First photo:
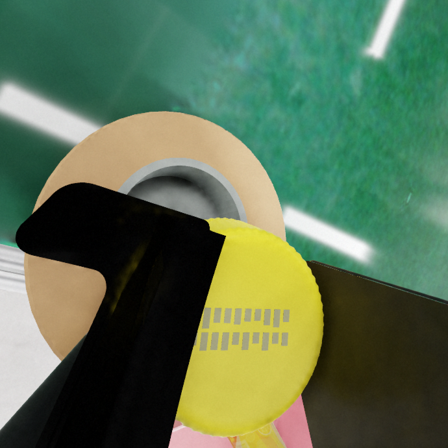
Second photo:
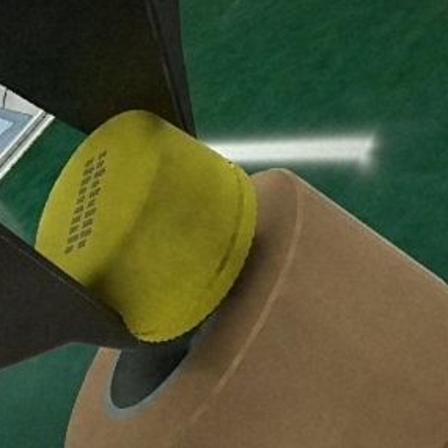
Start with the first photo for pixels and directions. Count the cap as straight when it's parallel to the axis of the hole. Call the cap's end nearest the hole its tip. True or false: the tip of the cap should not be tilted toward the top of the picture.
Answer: True
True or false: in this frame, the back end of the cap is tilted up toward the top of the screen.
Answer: False
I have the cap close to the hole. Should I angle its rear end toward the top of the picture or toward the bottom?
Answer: Top
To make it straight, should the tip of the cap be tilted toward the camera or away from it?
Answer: The tip should be tilted 15° toward the camera.
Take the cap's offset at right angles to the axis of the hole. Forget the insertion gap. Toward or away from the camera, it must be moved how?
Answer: Toward the camera
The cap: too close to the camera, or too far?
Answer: Too far
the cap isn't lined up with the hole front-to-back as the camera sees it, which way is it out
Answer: back, away from the camera
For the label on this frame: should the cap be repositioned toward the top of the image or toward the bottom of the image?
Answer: Top
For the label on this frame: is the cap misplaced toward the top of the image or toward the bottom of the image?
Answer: Bottom
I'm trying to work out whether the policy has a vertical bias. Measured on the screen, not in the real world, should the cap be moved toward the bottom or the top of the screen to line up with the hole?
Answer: Top
